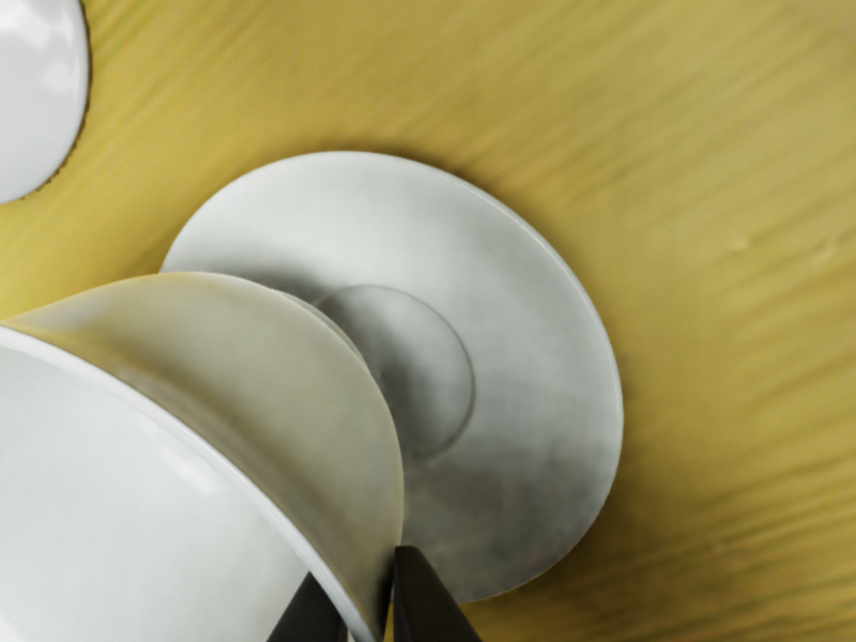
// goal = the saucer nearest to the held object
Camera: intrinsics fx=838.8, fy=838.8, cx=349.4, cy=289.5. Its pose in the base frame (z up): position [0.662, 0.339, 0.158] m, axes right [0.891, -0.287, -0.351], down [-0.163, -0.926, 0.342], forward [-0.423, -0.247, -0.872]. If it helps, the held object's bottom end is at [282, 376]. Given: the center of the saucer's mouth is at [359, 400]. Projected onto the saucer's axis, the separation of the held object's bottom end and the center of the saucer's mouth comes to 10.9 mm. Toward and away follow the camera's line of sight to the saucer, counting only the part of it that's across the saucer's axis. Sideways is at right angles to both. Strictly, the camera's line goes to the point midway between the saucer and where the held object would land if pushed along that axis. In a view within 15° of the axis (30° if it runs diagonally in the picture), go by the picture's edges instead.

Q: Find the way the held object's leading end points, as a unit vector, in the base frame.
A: [0.14, 0.15, -0.98]
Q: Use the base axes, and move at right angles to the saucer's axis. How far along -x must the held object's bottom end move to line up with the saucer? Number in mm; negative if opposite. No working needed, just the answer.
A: -7.4
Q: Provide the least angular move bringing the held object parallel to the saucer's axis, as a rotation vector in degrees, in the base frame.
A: [-9, 8, 0]
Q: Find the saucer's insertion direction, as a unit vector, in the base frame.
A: [0.00, 0.00, -1.00]
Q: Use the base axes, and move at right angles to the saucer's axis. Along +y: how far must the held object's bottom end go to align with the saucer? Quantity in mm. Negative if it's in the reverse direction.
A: -11.1
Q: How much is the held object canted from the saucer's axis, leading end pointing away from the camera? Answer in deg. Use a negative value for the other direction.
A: -12
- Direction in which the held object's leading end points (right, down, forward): [0.42, -0.50, 0.76]
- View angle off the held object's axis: 48°
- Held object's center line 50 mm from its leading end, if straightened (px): [108, 553]
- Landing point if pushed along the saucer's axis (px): [306, 350]
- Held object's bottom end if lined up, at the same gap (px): [338, 428]
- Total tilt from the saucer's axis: 12°
